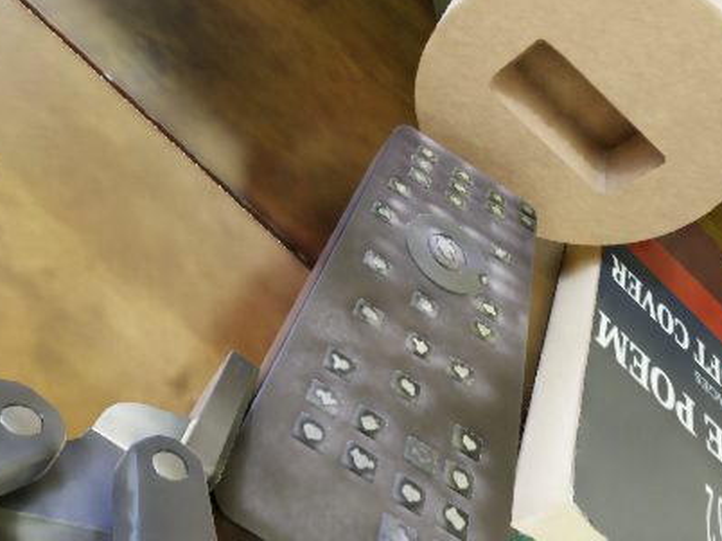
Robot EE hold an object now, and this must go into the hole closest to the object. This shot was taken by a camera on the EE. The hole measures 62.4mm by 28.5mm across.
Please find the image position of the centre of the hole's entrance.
x=574, y=121

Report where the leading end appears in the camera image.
x=453, y=184

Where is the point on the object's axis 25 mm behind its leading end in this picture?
x=441, y=226

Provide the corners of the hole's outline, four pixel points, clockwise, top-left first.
x=482, y=83, x=543, y=35, x=669, y=160, x=602, y=198

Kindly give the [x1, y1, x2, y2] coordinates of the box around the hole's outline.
[482, 35, 669, 198]

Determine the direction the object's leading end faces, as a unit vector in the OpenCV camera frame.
[0.23, -0.44, 0.87]

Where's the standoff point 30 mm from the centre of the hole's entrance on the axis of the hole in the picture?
x=566, y=174

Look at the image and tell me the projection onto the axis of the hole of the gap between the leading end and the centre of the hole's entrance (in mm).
18

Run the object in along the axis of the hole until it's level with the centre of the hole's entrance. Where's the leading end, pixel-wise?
x=465, y=154

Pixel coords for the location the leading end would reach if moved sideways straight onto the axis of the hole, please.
x=570, y=152

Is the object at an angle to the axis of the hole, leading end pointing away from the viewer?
Yes

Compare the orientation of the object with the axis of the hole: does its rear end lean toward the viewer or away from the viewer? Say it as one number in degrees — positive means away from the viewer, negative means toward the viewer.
-6.8

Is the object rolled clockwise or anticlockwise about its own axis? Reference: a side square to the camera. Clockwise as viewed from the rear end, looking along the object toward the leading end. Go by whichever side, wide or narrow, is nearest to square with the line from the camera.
Clockwise

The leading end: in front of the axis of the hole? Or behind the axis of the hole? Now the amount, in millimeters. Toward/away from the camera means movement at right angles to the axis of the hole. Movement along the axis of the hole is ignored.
27 mm behind

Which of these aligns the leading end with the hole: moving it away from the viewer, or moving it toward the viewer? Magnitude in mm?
27 mm toward

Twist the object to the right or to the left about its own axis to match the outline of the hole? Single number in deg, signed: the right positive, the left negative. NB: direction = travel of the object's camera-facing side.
11.3

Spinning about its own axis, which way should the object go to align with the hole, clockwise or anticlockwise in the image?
It should go clockwise.

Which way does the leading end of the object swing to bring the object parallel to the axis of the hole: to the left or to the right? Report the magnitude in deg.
2.8° right

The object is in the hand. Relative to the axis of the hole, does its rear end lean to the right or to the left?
Right
